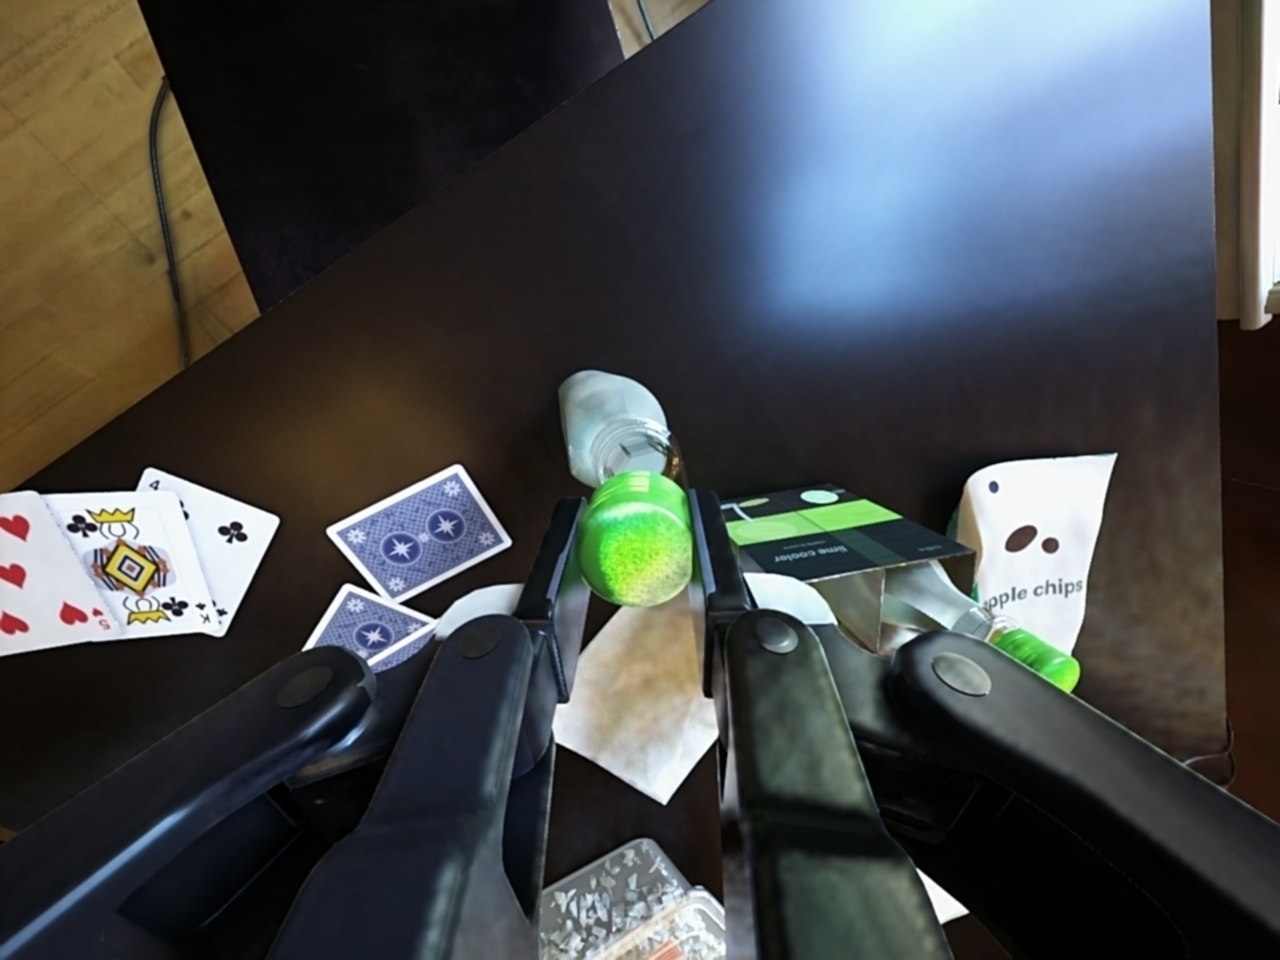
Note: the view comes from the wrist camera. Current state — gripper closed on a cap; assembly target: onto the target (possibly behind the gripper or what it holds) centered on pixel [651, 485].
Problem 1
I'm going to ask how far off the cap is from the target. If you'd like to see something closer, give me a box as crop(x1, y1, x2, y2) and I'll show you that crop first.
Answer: crop(540, 370, 750, 580)
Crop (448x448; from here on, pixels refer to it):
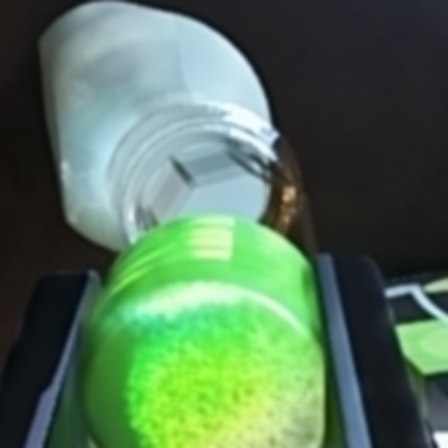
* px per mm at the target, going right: 8.1
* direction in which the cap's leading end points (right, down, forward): [0.05, -0.36, 0.93]
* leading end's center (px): (212, 319)
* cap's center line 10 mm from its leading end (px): (207, 363)
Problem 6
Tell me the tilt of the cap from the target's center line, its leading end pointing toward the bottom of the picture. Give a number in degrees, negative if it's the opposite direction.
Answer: -4
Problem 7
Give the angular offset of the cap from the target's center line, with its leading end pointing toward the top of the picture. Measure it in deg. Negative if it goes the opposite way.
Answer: +4
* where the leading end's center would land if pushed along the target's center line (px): (201, 300)
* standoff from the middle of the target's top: 6.3 mm
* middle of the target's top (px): (237, 245)
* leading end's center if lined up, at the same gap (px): (250, 262)
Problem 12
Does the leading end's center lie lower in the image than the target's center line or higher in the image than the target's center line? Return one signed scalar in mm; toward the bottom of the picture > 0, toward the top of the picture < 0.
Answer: +6.6
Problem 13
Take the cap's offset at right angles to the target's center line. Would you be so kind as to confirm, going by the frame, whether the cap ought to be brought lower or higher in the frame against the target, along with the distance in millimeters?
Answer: Higher, 6.6 mm
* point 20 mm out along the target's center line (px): (285, 306)
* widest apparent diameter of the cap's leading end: 226 px
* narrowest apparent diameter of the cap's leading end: 201 px
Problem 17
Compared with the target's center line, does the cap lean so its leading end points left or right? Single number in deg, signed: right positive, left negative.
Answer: +15
